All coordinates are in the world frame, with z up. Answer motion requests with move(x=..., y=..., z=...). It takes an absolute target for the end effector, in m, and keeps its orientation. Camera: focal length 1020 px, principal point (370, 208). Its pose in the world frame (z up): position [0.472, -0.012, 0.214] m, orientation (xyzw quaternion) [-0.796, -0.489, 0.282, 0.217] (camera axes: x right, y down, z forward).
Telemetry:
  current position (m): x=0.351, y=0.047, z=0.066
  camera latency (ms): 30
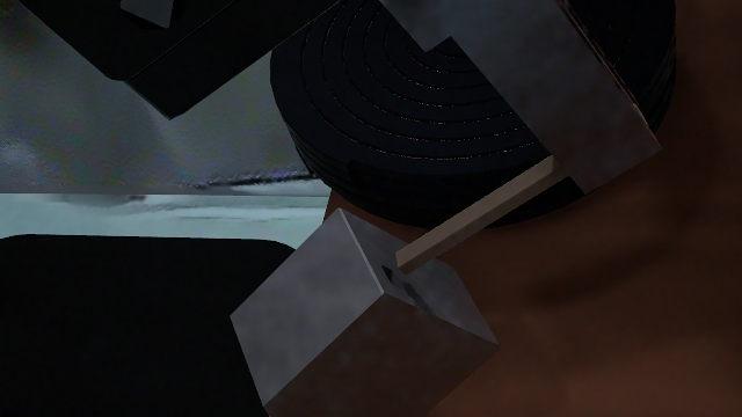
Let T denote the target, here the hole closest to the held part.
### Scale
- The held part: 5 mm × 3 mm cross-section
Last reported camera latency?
30 ms

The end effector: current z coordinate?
0.066 m

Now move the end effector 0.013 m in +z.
move(x=0.351, y=0.047, z=0.079)

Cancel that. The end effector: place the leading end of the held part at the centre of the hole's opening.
move(x=0.354, y=0.044, z=0.067)
